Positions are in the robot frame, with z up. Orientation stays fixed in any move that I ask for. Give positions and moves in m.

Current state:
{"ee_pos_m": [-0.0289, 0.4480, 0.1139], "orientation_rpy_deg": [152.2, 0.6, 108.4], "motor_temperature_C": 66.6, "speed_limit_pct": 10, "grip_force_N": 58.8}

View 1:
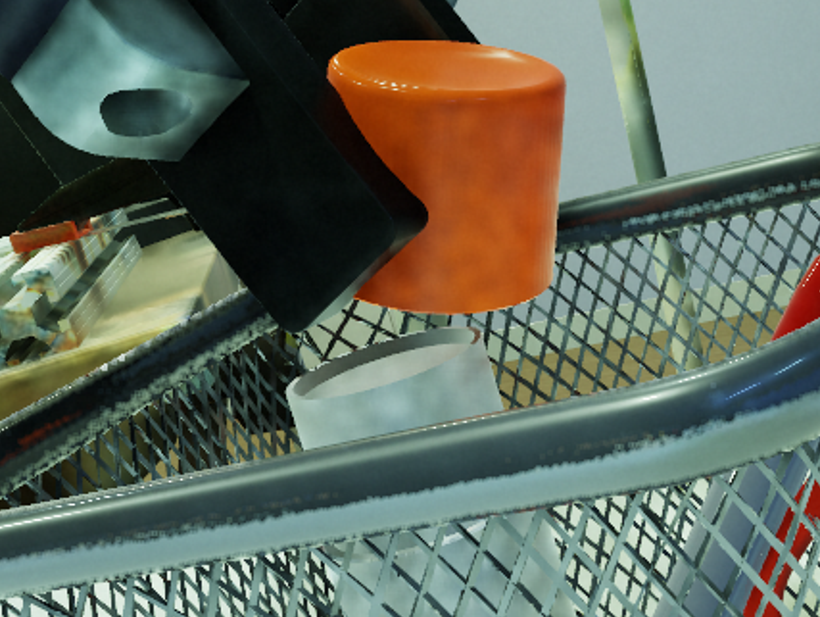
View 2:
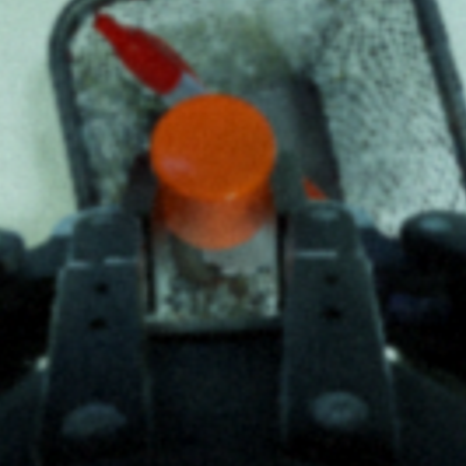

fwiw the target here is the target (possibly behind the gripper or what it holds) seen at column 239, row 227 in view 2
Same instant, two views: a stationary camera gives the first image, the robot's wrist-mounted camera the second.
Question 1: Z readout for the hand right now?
0.1139
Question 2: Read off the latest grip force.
58.8 N
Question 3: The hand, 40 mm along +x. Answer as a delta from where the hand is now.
[0.0400, 0.0000, 0.0000]
